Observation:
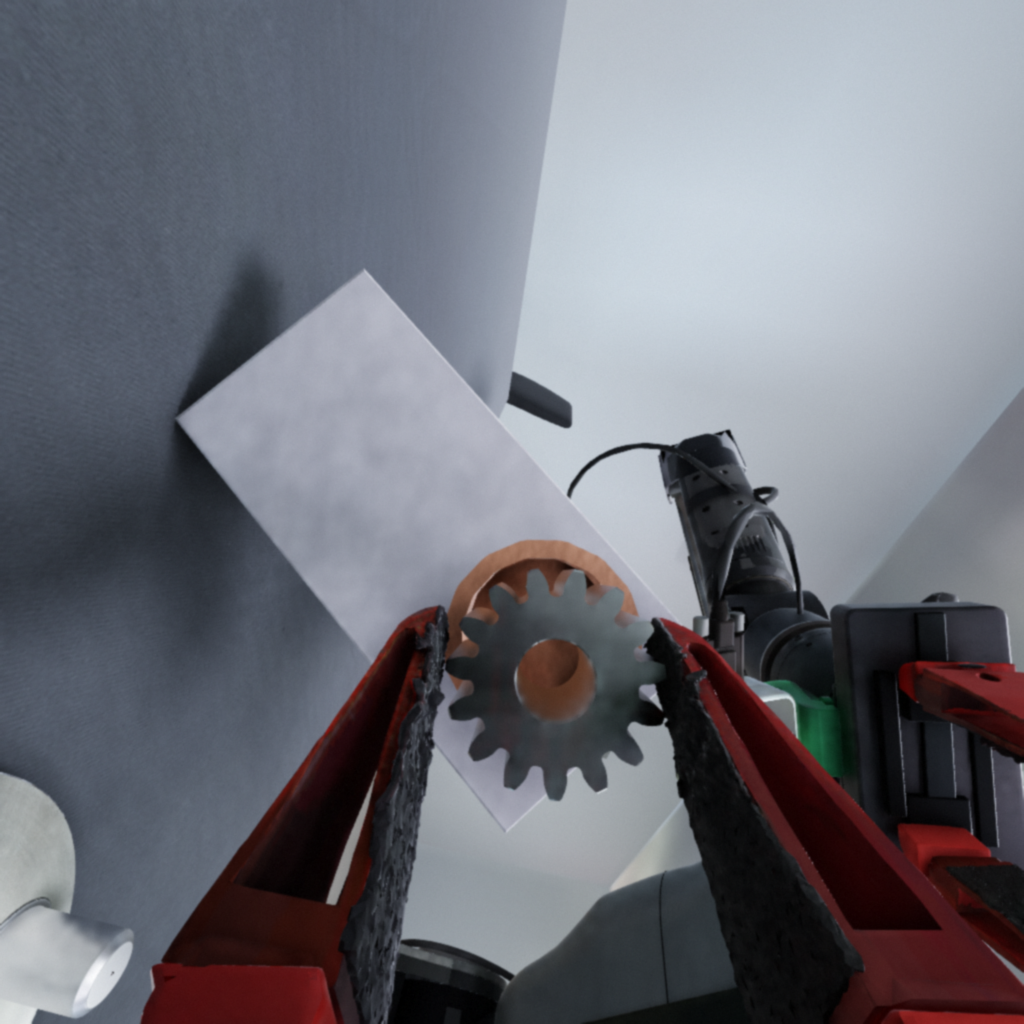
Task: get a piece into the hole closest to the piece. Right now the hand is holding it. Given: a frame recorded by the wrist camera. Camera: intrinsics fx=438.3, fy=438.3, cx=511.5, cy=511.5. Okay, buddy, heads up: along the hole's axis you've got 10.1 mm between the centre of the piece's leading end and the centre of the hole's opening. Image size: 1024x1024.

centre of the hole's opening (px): [542, 638]
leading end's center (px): [548, 655]
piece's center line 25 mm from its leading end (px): [555, 680]
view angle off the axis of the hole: 10°
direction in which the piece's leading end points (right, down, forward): [0.02, 0.14, 0.99]
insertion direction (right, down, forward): [0.02, 0.11, 0.99]
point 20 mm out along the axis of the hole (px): [547, 654]
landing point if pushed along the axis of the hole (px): [545, 647]
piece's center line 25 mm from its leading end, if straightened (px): [556, 683]

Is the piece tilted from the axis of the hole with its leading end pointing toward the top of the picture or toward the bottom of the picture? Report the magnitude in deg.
down, 1°

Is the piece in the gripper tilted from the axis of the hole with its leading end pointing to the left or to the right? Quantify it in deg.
0°

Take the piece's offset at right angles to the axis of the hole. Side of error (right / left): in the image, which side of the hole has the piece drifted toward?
Right

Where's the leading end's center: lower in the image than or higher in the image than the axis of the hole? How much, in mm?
lower, 2 mm

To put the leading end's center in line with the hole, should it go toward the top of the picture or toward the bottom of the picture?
up
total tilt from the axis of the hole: 2°
